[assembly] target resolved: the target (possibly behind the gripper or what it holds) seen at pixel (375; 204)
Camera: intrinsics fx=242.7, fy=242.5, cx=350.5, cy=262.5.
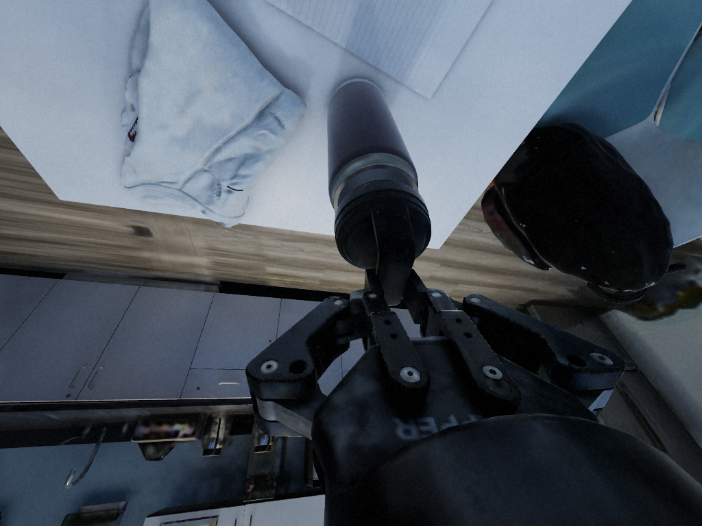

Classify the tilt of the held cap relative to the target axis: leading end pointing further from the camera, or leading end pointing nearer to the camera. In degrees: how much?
1° further
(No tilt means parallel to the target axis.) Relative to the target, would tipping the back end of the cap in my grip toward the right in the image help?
Yes
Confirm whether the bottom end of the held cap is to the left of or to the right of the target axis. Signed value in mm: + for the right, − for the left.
0.7
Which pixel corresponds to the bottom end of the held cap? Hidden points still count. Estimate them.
(379, 215)
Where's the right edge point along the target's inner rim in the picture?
(414, 194)
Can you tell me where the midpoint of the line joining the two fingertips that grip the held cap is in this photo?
(387, 281)
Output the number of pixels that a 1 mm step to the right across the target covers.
1.1
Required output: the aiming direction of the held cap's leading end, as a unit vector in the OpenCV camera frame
[-0.04, -0.78, 0.63]
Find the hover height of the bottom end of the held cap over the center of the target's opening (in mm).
17.1
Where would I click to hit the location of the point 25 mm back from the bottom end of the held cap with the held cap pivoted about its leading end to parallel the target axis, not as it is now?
(383, 235)
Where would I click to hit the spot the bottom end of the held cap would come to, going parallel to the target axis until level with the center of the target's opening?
(376, 203)
